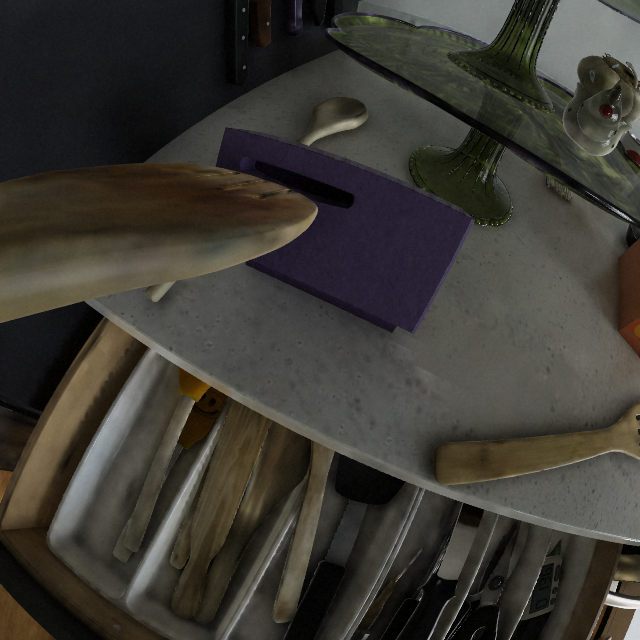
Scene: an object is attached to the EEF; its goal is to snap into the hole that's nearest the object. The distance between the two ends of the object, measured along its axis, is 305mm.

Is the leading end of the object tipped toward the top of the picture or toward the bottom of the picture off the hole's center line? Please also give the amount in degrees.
down, 0.3°

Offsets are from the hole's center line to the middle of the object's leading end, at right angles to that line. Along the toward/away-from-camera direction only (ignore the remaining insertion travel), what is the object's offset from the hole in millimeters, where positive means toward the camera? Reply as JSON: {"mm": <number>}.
{"mm": -6.4}

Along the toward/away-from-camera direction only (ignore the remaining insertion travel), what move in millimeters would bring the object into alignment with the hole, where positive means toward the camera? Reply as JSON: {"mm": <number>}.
{"mm": 6.4}

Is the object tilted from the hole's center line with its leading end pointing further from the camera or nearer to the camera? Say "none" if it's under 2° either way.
none
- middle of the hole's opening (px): (292, 182)
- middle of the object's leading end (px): (267, 184)
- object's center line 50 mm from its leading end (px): (170, 201)
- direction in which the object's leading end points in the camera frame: [0.29, -0.43, 0.86]
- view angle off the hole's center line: 22.3°
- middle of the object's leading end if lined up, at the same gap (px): (284, 183)
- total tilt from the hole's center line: 0.8°
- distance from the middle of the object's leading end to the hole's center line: 6.4 mm
